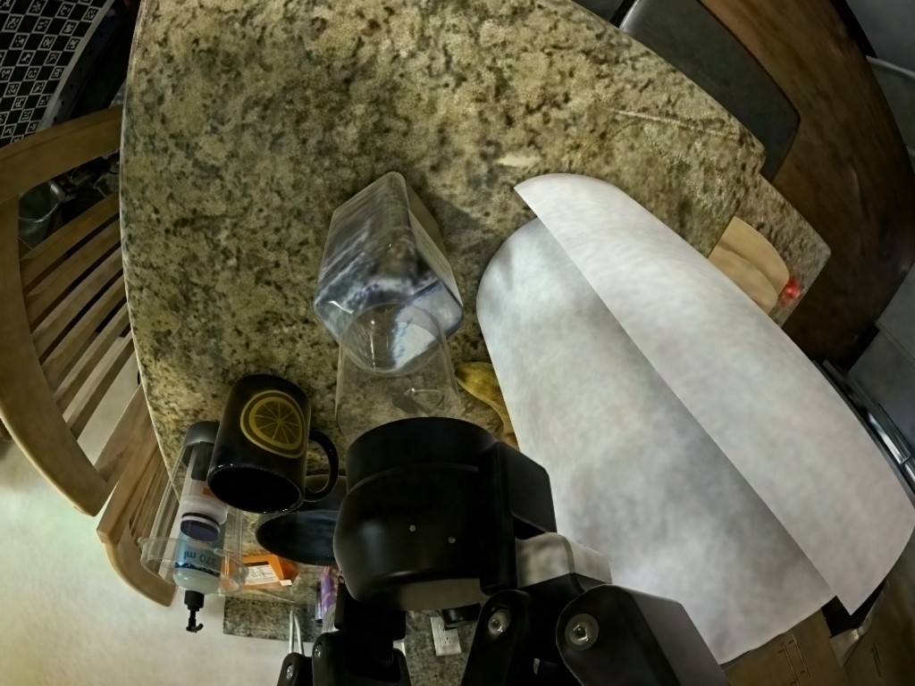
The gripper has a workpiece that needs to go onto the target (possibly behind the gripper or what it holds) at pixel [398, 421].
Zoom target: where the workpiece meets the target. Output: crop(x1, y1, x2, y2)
crop(190, 236, 640, 686)
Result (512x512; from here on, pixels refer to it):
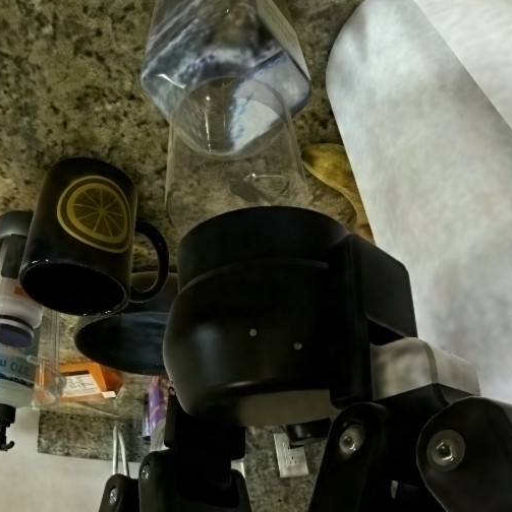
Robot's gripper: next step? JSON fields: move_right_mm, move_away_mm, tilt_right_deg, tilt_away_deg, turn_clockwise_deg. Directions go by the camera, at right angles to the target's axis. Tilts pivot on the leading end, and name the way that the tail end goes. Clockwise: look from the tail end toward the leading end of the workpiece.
{"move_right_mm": -6.3, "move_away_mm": 3.8, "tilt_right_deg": 2, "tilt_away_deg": -2, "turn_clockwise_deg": 0}
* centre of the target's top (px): (237, 210)
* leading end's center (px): (265, 257)
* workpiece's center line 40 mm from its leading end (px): (280, 402)
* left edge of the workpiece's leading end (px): (177, 263)
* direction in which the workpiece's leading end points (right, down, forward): [-0.13, -0.68, 0.73]
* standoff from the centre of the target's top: 20.4 mm
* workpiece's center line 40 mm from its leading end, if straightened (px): (287, 399)
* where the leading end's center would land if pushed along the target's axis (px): (257, 200)
